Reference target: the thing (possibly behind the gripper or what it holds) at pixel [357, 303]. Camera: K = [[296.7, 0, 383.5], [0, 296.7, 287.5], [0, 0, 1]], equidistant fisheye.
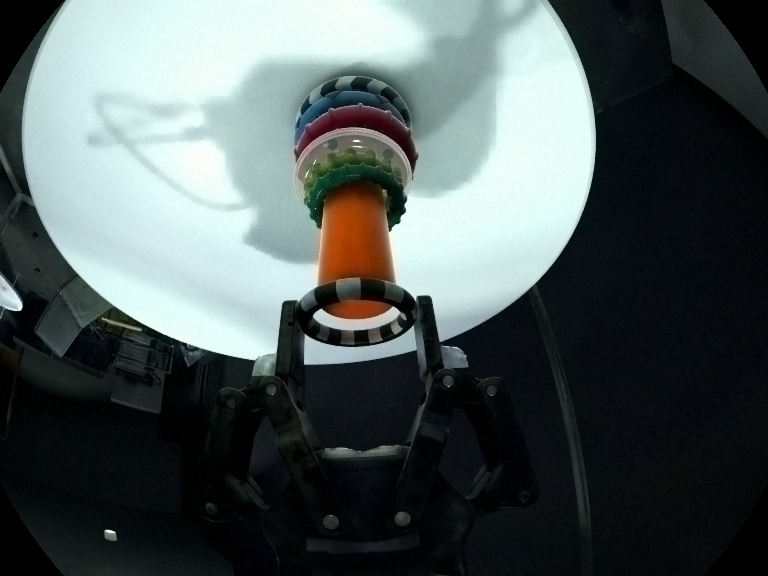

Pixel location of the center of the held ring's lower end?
(356, 308)
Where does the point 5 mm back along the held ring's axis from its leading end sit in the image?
(356, 317)
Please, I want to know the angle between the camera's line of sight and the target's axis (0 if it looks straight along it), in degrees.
60
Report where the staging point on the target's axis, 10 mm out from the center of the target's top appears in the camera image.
(358, 322)
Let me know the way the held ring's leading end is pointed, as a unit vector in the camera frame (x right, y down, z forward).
[-0.09, -0.84, 0.54]
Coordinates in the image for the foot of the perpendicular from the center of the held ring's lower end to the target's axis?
(357, 306)
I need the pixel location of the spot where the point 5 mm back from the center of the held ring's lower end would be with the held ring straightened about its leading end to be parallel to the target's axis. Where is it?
(356, 317)
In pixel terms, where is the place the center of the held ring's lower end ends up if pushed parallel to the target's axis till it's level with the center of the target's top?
(356, 306)
